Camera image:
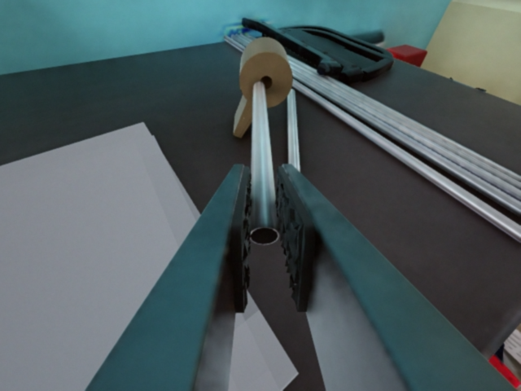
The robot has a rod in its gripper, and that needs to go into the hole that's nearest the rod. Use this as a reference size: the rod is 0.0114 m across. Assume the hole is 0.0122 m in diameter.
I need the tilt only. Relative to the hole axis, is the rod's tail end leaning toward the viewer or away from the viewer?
Toward
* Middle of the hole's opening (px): [266, 82]
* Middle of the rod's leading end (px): [259, 87]
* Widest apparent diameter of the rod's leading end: 13 px
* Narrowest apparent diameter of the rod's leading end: 12 px
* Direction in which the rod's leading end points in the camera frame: [-0.02, -0.69, 0.72]
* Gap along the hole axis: 3 mm
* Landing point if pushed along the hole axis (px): [258, 86]
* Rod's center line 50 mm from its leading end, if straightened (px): [260, 114]
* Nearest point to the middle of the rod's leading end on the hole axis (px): [266, 84]
